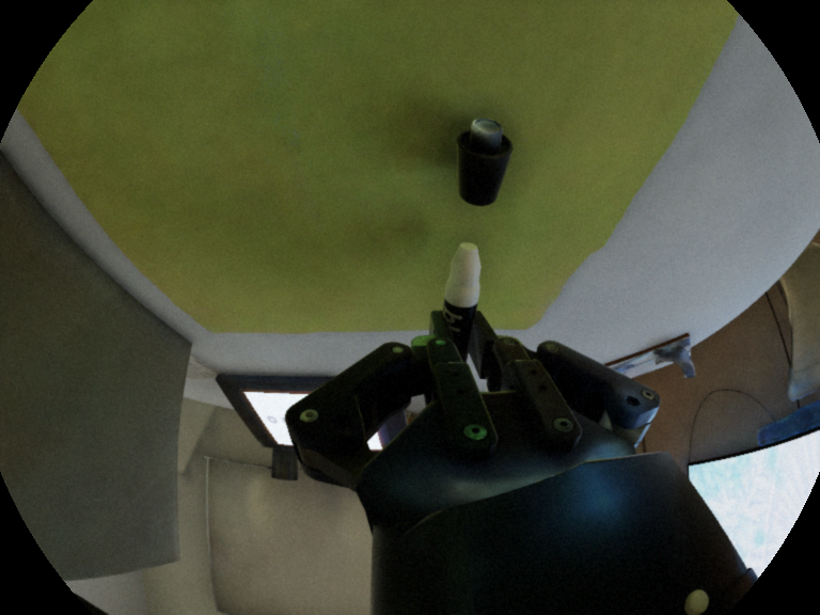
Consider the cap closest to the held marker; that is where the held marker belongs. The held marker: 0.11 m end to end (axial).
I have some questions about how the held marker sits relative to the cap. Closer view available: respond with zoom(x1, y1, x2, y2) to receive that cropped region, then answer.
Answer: zoom(380, 110, 590, 320)
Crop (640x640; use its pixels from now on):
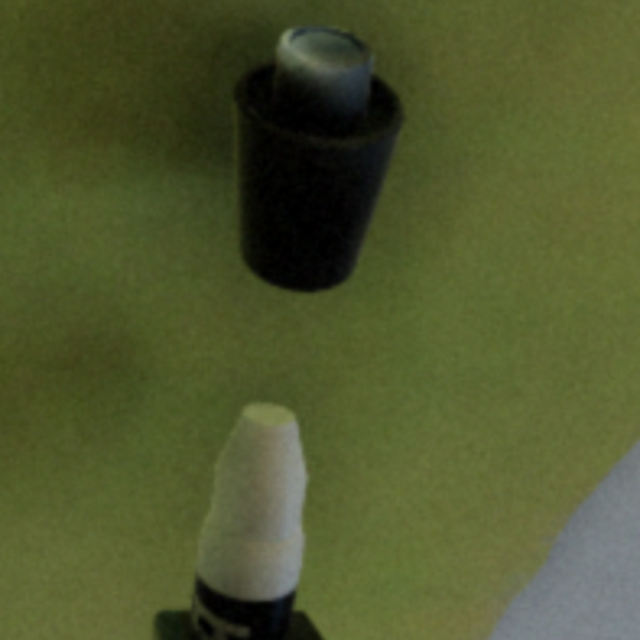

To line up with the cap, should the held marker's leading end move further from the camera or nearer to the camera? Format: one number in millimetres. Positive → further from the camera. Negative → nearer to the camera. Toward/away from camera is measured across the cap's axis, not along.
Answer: 2

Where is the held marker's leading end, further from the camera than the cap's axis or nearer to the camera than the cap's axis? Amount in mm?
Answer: 2 mm nearer
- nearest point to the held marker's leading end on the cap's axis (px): [272, 402]

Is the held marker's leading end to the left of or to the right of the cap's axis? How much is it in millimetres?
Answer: 0 mm
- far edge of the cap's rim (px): [303, 215]
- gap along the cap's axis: 31 mm
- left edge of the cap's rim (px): [240, 240]
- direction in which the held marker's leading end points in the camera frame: [0.03, -0.81, -0.59]

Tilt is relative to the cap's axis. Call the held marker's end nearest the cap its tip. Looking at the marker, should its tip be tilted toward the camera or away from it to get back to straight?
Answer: toward

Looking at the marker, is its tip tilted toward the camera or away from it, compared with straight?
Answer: away
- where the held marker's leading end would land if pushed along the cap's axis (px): [294, 261]
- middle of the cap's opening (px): [297, 250]
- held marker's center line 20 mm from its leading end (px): [253, 526]
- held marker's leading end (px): [269, 414]
